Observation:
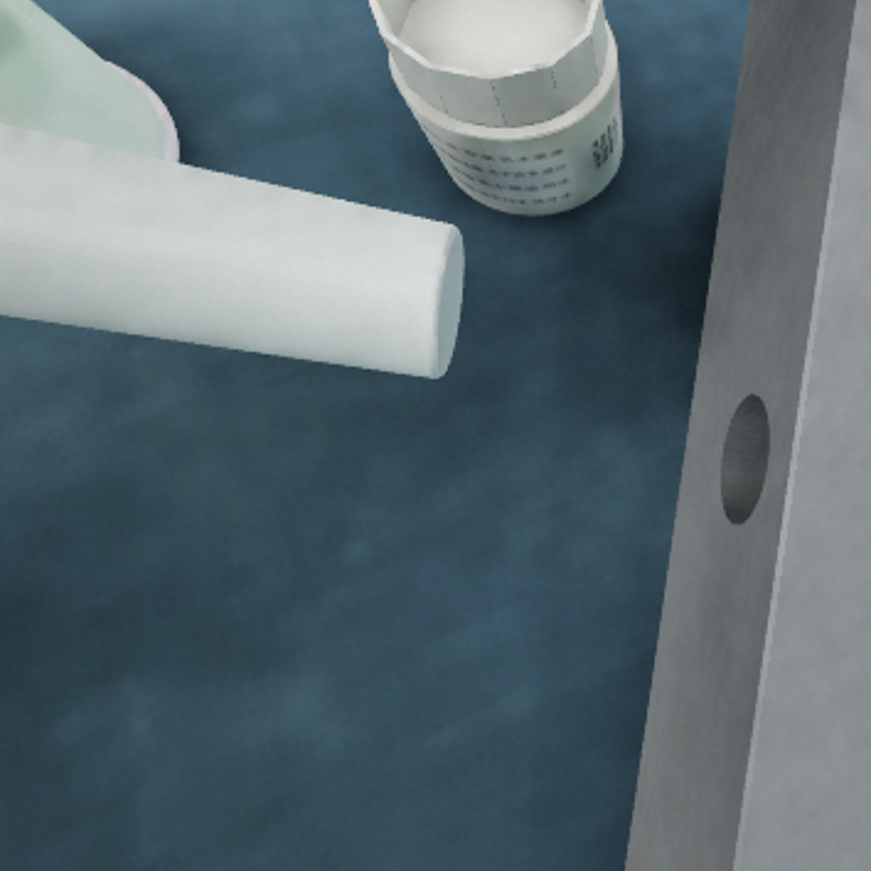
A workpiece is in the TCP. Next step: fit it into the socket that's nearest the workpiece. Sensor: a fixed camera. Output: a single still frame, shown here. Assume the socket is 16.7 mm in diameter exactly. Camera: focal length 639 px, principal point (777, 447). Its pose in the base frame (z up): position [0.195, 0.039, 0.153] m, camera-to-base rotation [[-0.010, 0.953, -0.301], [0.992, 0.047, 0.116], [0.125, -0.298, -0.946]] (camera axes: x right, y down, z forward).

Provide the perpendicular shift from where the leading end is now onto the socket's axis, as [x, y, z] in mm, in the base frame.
[9.5, -2.4, -7.4]
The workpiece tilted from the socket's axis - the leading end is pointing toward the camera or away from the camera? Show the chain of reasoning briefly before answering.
If it were straight, the workpiece would be seen about 95° from end-on
It's seen about 97° from end-on
Its back end leans 97 - 95 = 2° away from the camera, so its leading end points toward the camera
Answer: toward
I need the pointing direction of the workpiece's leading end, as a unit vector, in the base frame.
[0.00, 0.97, -0.26]
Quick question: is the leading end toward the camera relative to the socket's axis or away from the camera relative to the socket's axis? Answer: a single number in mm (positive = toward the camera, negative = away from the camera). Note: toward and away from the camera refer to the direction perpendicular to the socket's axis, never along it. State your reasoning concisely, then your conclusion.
Leading end at (452, 304), socket at (743, 459)
Gap along the axis ≈ 34.6 mm
Pushed straight in, it lands at (768, 368)
Its miss has a component of 10.6 px toward the camera
Scale that way ≈ 2.87 px/mm
Offset = 10.6 / 2.87 = 3.7 mm
Answer: +3.7
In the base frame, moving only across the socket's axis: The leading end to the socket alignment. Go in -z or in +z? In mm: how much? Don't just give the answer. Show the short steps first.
Move down in the image ≈ 11.7 mm, along [0.93, -0.11, -0.36]
Move away from the camera ≈ 3.7 mm, along [-0.37, -0.28, -0.88]
z: 11.7 × -0.36 + 3.7 × -0.88 = -7.5 mm
Answer: -z, 7.5 mm
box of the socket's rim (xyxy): [720, 394, 769, 525]
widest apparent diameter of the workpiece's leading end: 153 px
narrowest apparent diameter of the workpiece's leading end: 22 px
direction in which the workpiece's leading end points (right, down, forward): [0.93, 0.13, 0.35]
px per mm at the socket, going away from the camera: 2.8
